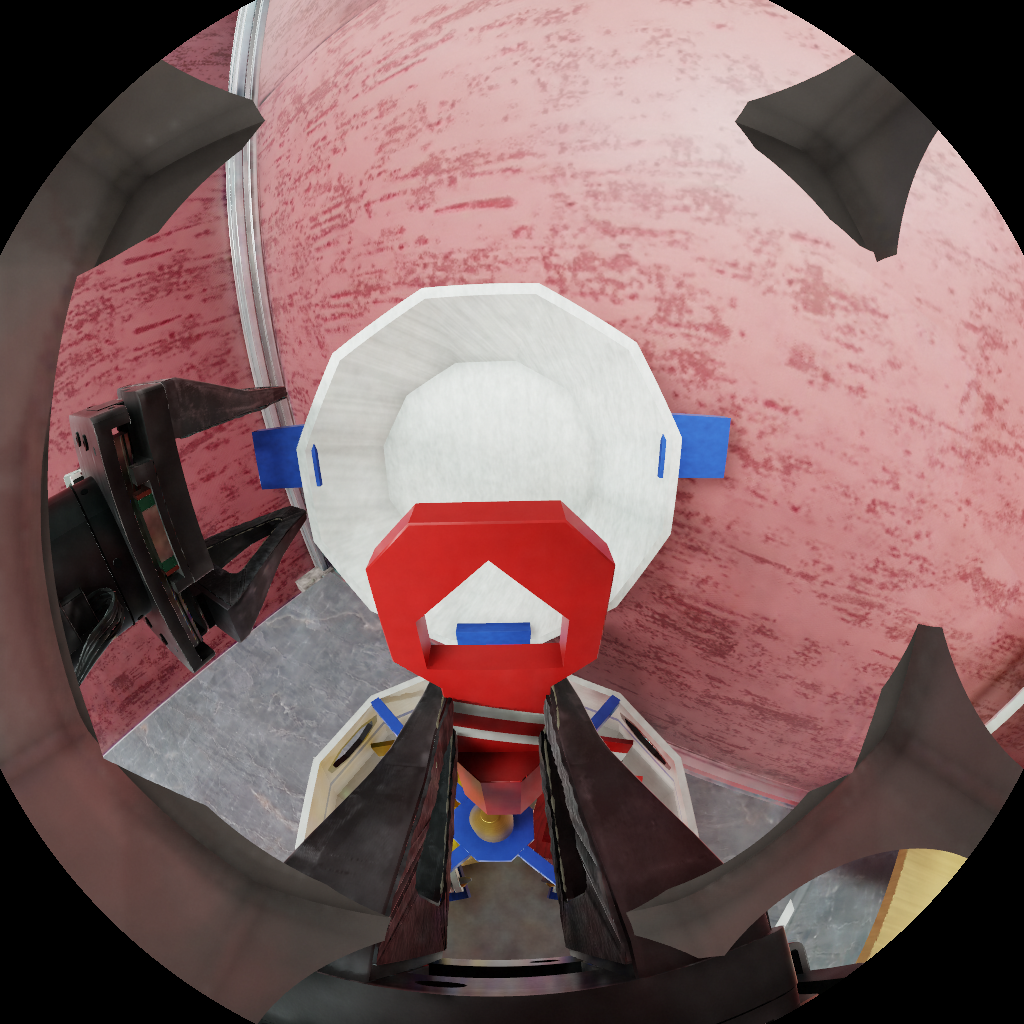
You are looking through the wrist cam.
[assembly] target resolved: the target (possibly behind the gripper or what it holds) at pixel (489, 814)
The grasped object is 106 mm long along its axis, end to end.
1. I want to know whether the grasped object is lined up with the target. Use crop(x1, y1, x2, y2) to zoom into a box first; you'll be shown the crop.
crop(420, 700, 560, 840)
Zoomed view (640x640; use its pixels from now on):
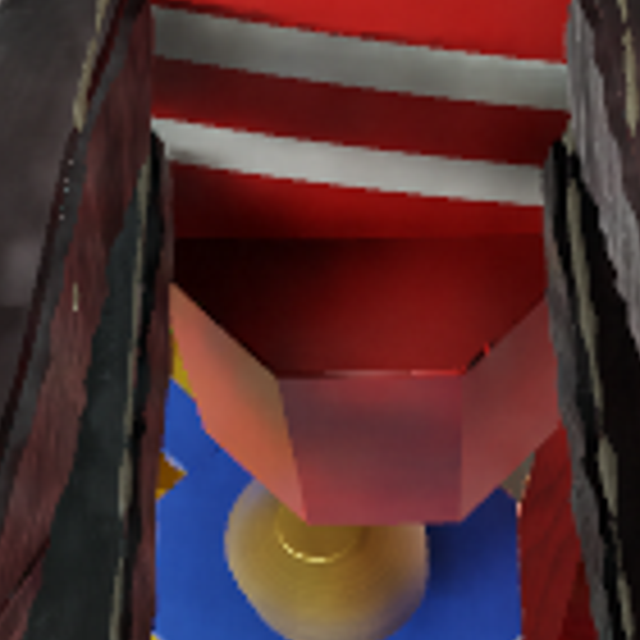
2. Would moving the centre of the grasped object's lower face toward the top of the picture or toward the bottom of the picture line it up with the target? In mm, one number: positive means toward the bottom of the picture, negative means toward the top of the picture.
9.6
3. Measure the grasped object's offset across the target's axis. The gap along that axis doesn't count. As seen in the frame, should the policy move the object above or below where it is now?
Below
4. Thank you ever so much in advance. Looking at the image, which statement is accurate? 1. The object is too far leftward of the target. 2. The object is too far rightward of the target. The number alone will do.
2
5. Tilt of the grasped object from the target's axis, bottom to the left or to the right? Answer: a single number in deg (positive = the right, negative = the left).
0
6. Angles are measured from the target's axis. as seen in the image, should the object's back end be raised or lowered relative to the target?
it should be lowered.
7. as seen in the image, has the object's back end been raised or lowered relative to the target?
it's been raised.
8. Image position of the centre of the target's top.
(319, 523)
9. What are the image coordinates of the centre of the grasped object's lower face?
(381, 371)
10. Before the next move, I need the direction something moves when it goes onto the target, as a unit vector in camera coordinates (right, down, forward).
[0.01, 0.81, 0.58]
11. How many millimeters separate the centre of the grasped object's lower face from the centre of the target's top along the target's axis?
Can't tell exactly when looking along the axis: roughly 13 to 31 mm. A side view would help.
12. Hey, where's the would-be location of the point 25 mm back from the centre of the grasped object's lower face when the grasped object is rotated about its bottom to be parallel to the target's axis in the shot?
(368, 274)
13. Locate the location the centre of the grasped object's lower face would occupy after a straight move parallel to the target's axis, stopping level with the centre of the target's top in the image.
(387, 419)
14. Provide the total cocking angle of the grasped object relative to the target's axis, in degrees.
6
